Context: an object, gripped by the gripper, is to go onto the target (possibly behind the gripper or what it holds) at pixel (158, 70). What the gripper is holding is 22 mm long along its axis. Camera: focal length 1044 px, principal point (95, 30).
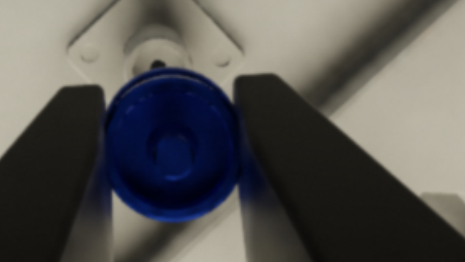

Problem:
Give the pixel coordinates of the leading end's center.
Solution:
(170, 135)
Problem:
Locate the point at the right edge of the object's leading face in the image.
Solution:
(239, 135)
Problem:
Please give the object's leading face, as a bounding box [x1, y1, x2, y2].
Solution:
[102, 66, 239, 203]
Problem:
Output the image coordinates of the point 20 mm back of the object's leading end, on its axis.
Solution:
(173, 156)
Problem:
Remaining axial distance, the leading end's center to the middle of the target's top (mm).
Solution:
Can't tell exactly when looking along the axis: probably 8 to 21 mm. A side view would settle it.
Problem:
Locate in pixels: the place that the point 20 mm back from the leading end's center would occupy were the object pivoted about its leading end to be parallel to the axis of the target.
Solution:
(180, 180)
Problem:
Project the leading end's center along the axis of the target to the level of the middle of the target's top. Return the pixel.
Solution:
(165, 113)
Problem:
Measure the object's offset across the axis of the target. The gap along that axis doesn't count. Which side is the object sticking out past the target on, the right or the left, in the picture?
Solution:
right
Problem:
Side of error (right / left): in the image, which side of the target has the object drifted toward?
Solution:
Right
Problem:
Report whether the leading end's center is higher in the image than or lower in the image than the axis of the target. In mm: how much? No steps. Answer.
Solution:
Lower, 5.0 mm
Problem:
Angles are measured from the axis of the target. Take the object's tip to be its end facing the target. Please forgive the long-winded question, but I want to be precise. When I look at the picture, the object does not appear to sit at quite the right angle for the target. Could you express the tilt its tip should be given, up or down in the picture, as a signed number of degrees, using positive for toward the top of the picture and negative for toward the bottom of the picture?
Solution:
+6°
